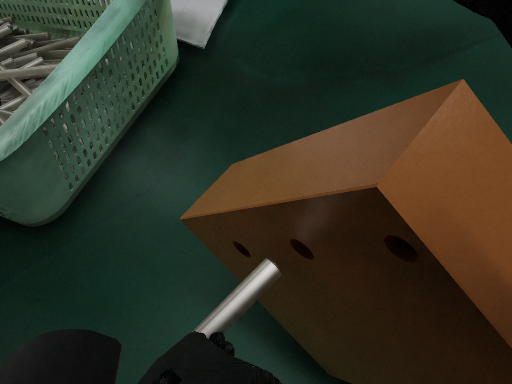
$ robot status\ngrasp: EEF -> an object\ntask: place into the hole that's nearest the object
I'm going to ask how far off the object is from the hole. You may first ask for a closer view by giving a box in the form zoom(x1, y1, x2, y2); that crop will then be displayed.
zoom(180, 190, 350, 360)
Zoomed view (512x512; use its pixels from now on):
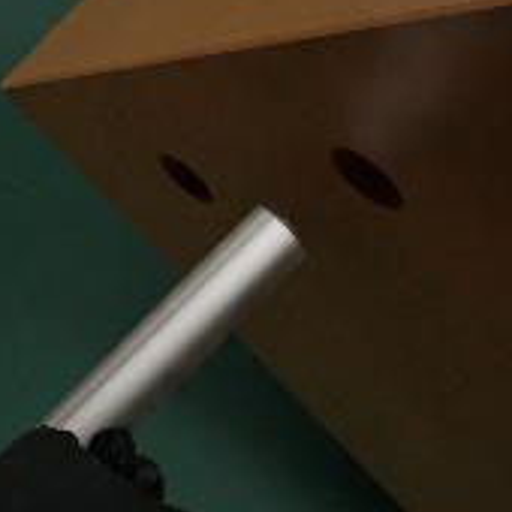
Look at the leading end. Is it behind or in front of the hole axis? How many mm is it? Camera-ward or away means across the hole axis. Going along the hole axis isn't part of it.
behind, 4.0 mm
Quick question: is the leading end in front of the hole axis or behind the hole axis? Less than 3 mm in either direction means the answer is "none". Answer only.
behind
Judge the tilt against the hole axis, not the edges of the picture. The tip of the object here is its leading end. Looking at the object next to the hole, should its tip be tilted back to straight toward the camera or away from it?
Its tip should be tilted back away from the camera.
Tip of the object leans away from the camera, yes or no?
No
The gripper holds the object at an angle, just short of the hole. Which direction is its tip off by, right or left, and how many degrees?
Right, 4.6 degrees
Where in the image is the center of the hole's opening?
(366, 178)
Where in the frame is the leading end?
(287, 225)
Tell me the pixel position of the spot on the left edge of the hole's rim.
(331, 148)
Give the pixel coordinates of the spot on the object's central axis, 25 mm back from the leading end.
(83, 430)
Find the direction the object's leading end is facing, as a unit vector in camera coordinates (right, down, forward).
[0.71, -0.68, 0.19]
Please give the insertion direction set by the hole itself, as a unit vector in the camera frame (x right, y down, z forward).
[0.63, -0.68, 0.36]
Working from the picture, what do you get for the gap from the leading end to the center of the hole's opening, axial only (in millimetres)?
6.8 mm
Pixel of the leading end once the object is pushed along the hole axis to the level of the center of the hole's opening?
(333, 170)
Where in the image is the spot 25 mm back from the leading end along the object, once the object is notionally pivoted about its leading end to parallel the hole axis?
(101, 444)
